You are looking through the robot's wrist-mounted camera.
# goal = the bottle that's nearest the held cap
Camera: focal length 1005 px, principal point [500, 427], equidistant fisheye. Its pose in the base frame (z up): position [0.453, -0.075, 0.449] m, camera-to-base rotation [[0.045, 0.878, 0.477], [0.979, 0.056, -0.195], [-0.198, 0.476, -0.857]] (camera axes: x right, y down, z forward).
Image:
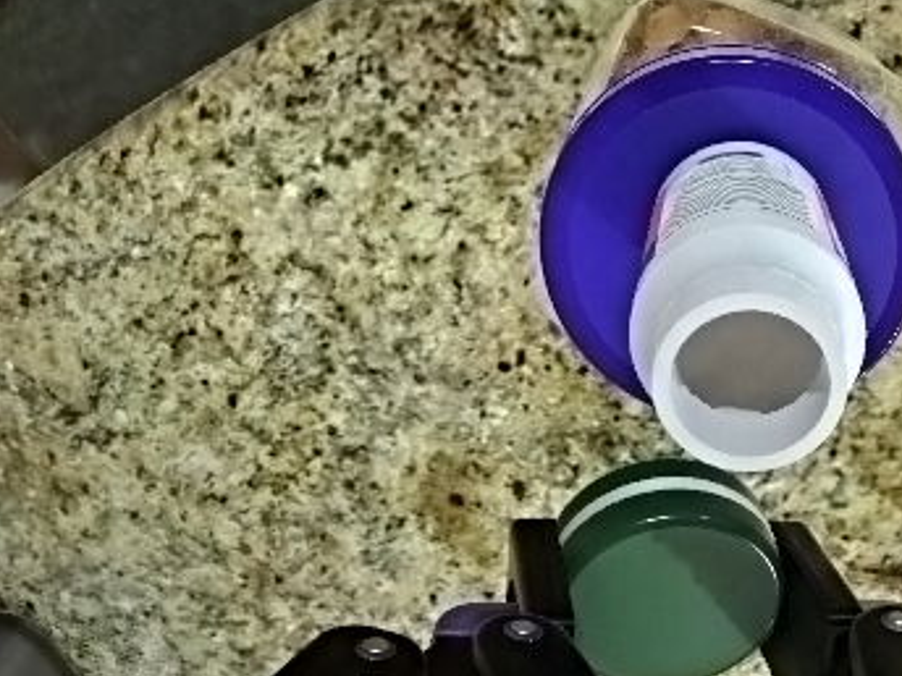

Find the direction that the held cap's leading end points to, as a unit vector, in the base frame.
[-0.06, -0.19, -0.98]

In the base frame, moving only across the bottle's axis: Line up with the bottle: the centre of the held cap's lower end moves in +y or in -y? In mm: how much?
+y, 14.7 mm

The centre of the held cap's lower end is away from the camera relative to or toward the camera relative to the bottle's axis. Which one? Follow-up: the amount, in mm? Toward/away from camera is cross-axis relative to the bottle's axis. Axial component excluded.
Away, 16.0 mm

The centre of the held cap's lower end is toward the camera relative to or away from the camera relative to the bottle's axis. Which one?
Away

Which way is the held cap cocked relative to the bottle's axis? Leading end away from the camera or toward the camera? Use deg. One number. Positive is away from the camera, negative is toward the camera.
-4

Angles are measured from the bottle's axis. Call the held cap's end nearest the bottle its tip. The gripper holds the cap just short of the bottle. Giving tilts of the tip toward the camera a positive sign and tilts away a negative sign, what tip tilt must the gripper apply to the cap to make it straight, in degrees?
-4°

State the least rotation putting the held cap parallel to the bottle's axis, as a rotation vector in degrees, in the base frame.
[11, -3, 0]

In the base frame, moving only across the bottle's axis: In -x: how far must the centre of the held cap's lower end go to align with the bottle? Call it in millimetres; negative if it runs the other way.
16.3

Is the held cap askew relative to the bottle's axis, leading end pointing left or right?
Left

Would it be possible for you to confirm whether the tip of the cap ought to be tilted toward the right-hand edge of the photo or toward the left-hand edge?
It ought to be tilted toward the right-hand edge.
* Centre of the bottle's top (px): [750, 386]
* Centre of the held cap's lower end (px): [659, 551]
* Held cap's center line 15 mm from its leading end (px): [670, 611]
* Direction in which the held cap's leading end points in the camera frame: [0.00, -0.53, 0.85]
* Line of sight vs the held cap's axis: 40°
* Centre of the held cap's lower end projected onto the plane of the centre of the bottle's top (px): [669, 456]
